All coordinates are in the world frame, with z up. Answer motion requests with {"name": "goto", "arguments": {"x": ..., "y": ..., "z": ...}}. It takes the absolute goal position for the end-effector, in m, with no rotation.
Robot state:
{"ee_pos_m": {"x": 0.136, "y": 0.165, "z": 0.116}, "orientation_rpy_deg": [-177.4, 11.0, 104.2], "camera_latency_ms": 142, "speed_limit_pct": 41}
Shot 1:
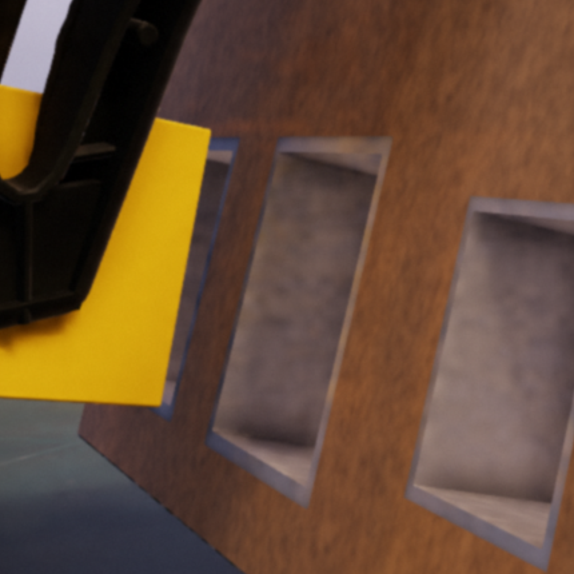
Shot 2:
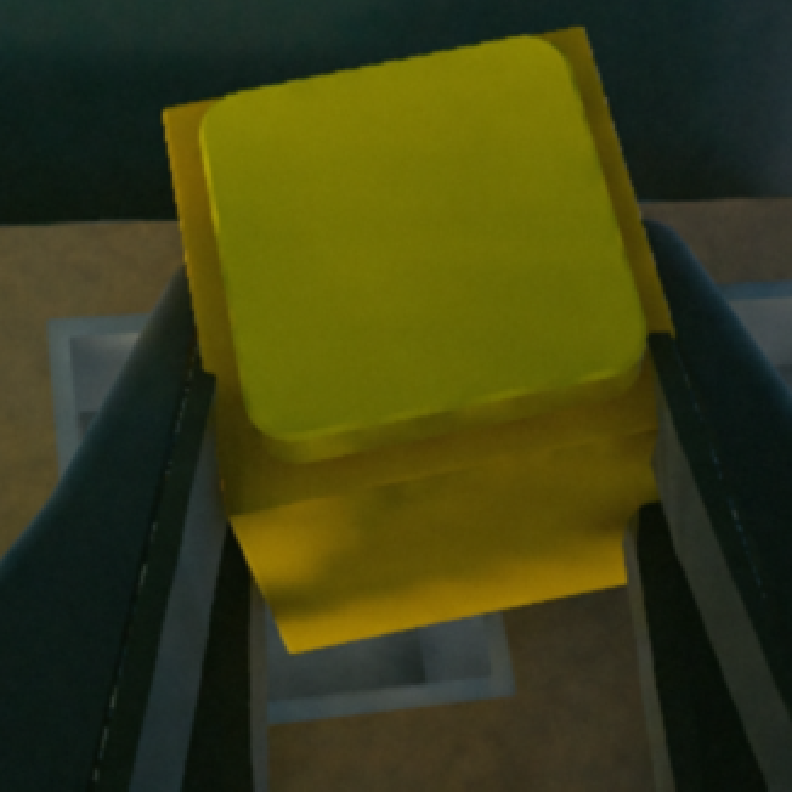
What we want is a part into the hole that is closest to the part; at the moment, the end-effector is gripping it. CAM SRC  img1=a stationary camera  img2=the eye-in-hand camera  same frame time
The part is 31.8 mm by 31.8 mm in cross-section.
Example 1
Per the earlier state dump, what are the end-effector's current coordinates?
{"x": 0.136, "y": 0.165, "z": 0.116}
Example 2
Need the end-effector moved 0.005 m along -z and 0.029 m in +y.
{"name": "goto", "arguments": {"x": 0.136, "y": 0.194, "z": 0.111}}
